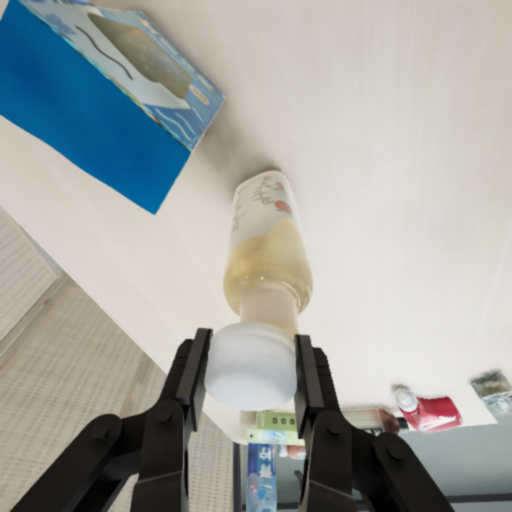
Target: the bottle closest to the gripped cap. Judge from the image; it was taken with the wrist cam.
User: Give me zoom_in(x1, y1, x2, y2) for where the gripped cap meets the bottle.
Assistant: zoom_in(150, 220, 350, 420)
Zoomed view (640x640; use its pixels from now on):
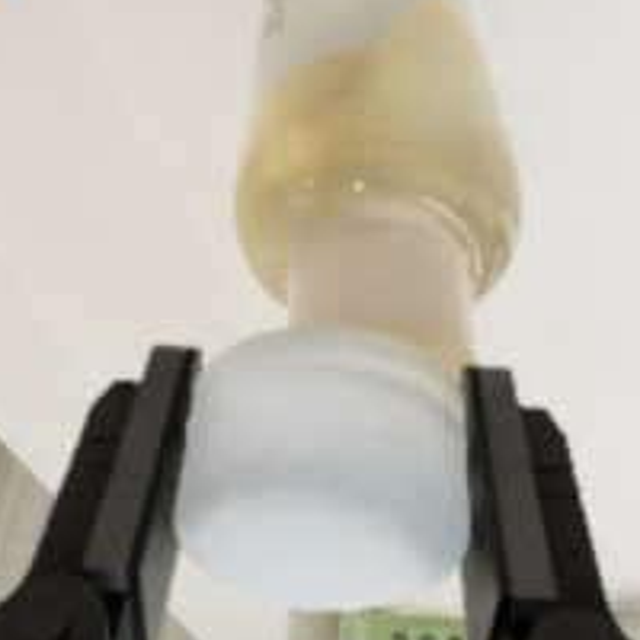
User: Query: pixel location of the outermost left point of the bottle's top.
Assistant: (280, 382)
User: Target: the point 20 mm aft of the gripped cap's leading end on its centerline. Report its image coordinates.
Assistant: (320, 545)
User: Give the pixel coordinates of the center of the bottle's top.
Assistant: (380, 383)
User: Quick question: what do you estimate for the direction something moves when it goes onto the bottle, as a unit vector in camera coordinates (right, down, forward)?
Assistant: [0.02, -0.61, 0.79]
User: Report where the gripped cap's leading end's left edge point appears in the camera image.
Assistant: (191, 407)
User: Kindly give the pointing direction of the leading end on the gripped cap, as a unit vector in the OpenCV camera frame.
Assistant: [0.03, -0.62, 0.78]
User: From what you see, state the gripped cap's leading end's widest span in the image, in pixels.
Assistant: 274 px
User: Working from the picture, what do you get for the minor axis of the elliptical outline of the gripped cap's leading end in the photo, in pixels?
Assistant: 157 px
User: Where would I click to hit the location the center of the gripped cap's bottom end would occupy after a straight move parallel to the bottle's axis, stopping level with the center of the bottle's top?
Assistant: (330, 322)
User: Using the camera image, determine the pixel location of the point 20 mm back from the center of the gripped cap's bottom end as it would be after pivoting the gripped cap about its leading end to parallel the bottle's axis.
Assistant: (323, 544)
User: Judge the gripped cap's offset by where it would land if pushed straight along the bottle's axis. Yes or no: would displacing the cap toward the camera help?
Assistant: No
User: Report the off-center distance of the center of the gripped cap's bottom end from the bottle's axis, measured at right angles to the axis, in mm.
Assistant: 19 mm
